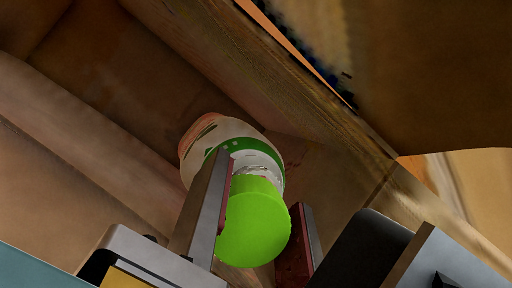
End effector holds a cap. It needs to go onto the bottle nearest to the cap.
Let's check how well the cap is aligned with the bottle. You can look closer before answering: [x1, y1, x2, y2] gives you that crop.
[120, 98, 310, 288]
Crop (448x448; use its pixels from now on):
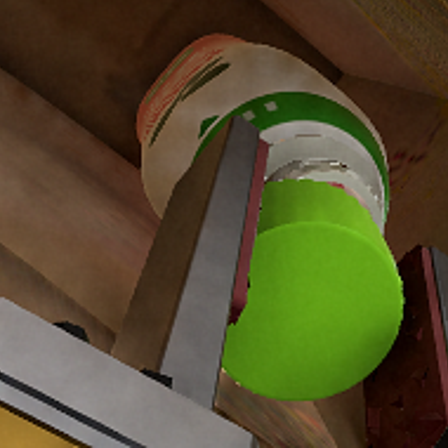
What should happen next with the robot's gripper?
Swing the cap's back end 5 deg right and 8 deg up in the image, pivoting on its leading end. Shift the cap 11 mm right and 1 mm down in the image. Then slide it straight on.
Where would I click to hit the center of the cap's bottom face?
[292, 266]
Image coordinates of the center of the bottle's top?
[323, 232]
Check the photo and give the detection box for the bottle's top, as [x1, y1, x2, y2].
[262, 171, 382, 293]
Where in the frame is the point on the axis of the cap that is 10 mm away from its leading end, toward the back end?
[300, 295]
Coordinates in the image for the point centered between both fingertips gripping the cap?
[316, 225]
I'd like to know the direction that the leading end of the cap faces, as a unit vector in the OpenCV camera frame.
[-0.15, -0.25, 0.96]
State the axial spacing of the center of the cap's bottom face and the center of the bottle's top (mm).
23
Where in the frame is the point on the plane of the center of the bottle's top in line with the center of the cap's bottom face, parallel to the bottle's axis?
[268, 230]
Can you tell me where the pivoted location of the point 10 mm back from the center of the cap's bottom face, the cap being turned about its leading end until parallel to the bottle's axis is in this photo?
[305, 286]
